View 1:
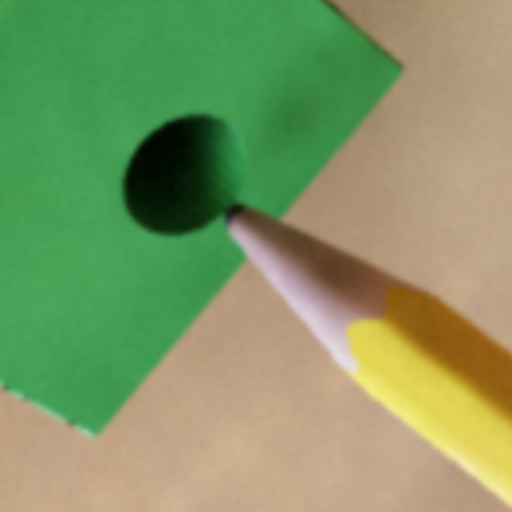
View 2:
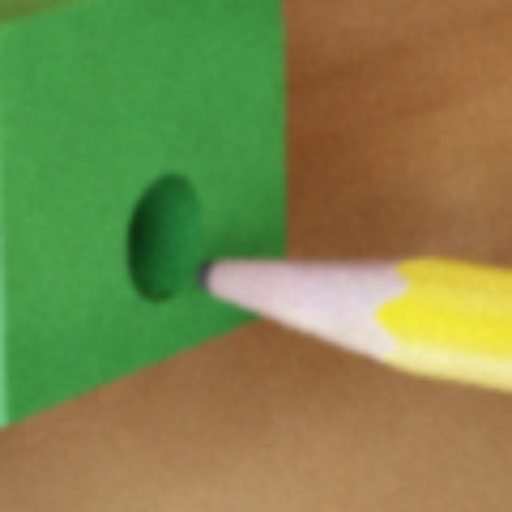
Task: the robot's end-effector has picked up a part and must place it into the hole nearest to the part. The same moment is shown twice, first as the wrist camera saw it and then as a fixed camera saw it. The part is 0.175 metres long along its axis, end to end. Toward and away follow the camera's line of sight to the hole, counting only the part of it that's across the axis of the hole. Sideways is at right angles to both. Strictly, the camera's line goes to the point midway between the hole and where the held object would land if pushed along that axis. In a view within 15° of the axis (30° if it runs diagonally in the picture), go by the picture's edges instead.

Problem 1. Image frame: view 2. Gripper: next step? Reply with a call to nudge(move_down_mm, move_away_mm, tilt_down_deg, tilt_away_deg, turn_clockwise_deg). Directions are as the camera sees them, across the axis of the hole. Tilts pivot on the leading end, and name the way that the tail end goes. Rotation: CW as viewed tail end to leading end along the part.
nudge(-1.9, -0.8, 1, -4, 0)
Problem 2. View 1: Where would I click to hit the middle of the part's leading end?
(231, 212)
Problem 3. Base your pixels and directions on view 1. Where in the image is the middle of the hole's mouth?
(186, 175)
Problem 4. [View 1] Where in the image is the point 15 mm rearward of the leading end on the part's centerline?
(383, 332)
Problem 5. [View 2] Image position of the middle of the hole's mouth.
(165, 237)
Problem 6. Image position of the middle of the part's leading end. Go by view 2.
(198, 274)
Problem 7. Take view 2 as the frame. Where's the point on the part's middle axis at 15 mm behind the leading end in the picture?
(393, 313)
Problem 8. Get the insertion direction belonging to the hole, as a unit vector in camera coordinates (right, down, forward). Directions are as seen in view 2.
[-0.78, -0.17, 0.59]
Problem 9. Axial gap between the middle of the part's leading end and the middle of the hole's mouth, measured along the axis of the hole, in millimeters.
2.7 mm
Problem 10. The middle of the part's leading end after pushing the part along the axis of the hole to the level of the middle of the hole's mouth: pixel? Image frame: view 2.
(166, 267)
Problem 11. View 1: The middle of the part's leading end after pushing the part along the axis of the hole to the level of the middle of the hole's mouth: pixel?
(208, 189)
